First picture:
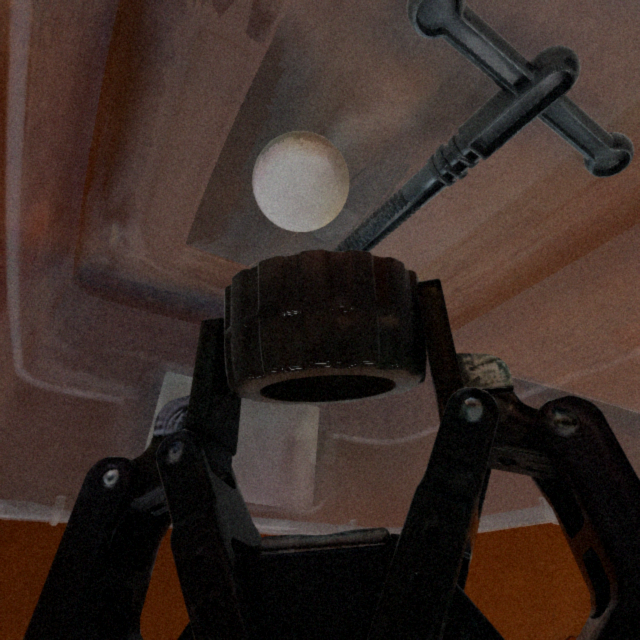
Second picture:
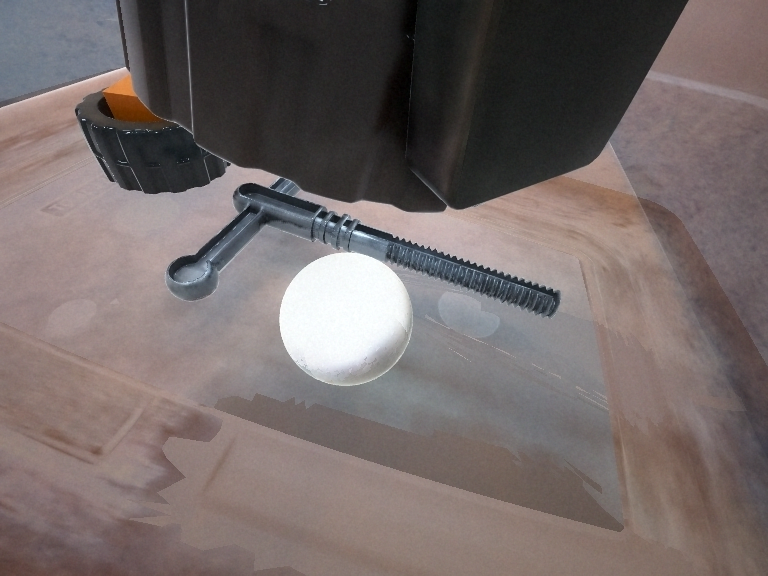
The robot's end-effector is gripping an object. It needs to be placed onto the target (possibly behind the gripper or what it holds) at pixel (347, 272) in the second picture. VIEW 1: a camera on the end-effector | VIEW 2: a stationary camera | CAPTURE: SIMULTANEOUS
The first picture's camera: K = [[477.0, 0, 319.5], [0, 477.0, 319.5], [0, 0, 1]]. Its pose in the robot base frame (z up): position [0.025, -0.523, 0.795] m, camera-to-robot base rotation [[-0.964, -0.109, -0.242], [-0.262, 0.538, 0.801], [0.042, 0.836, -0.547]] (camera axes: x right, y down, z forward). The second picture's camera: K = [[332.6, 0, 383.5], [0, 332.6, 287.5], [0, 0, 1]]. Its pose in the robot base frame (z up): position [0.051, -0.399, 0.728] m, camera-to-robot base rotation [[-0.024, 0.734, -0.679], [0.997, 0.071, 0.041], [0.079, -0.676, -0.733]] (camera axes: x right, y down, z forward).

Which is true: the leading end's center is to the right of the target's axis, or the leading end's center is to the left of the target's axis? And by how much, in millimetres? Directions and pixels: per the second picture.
Left, 1.0 mm
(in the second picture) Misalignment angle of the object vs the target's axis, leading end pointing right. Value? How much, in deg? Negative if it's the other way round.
-14
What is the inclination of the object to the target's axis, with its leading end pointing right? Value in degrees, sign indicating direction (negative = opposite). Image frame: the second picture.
-14
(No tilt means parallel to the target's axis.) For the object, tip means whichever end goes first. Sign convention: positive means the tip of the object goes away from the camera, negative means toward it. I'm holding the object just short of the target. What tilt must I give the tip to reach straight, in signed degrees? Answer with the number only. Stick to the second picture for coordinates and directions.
3
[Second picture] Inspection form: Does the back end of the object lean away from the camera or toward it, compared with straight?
The back end leans 3° away from the camera.
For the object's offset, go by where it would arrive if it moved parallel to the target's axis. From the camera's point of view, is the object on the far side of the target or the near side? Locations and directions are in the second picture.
The far side
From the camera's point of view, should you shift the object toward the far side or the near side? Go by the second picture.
The near side
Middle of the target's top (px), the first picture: [302, 217]
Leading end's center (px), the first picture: [322, 292]
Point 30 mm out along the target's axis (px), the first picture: [304, 283]
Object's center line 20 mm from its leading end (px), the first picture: [325, 352]
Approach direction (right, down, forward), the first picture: [-0.04, -0.84, 0.55]
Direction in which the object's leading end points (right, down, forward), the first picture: [-0.05, -0.94, 0.33]
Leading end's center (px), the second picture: [341, 116]
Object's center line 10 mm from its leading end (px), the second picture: [355, 51]
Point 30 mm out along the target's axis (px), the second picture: [347, 151]
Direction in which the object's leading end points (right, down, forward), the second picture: [-0.31, 0.69, 0.65]
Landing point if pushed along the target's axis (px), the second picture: [343, 256]
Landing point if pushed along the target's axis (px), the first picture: [317, 216]
